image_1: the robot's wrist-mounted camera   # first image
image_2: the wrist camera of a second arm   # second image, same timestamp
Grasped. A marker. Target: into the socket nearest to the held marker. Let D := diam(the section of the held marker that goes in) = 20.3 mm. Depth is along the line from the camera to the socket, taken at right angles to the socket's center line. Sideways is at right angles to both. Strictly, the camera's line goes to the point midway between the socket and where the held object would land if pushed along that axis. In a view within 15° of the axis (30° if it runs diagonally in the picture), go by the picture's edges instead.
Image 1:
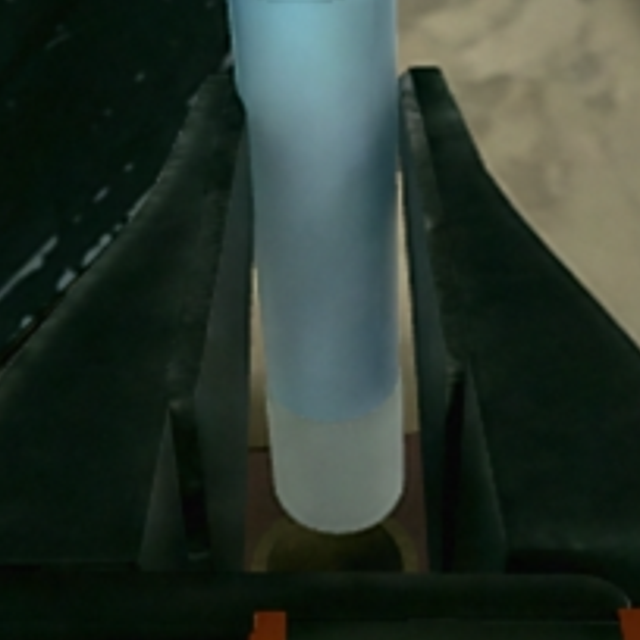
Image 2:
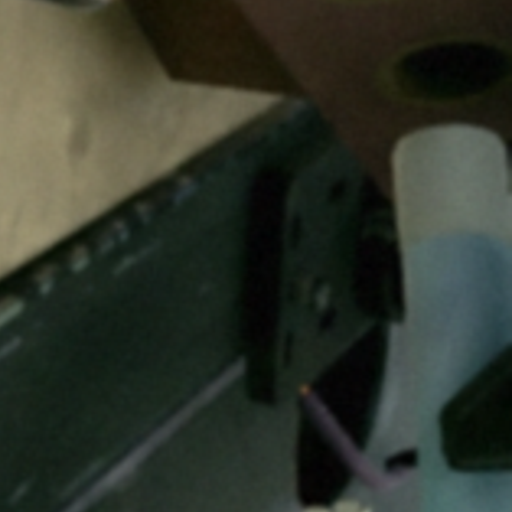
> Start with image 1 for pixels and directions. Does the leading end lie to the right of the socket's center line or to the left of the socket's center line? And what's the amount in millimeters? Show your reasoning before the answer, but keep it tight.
Leading end at (339, 487), socket at (334, 567)
Gap along the axis ≈ 18.7 mm
Pushed straight in, it lands at (345, 555)
Its miss has a component of 12.4 px to the right
Scale that way ≈ 5.88 px/mm
Offset = 12.4 / 5.88 = 2.1 mm
So: Right, 2.1 mm
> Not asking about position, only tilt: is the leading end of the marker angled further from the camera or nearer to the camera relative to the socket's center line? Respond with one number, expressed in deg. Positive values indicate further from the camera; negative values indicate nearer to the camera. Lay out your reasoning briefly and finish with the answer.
If it were straight, the marker would be seen about 38° from end-on
It's seen about 41° from end-on
Its rear end leans 41 - 38 = 3° further from the camera, so its leading end points nearer to the camera
So: -3
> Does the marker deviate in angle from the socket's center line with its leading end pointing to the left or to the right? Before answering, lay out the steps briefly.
Leading end at (339, 487)
50 mm back along its center line: (325, 246)
If it were straight, that would be at (317, 261)
The difference has a component of 9.9 px to the right
At about 7.35 px/mm, that's 9.9 / 7.35 = 1.3 mm
Its rear end leans asin(1.3 / 50) = 1° that way, so its leading end points to the left
So: Left
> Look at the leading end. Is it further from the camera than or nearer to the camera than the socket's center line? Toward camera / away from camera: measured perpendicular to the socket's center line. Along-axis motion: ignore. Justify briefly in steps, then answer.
Image 1: leading end at (339, 487), socket at (334, 567)
Image 2: leading end at (448, 146), socket at (448, 71)
Let g be the gap along the axis, d the offset away from image 1's camera, and s the offset to the right in image 1
s ≈ 2.1 mm
In image 1 it looks 12.3 mm out along the axis: 0.56 g + 0.83 d - 0.01 s = 12.3
In image 2 it looks 15.2 mm out along the axis: 0.86 g + 0.07 d - 0.5 s = 15.2
Solving: g = 18.7 mm, d = 2.2 mm
So: Further
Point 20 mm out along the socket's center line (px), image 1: (326, 495)
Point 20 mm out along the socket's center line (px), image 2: (463, 154)
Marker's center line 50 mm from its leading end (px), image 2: (468, 367)
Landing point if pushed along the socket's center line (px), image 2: (434, 69)
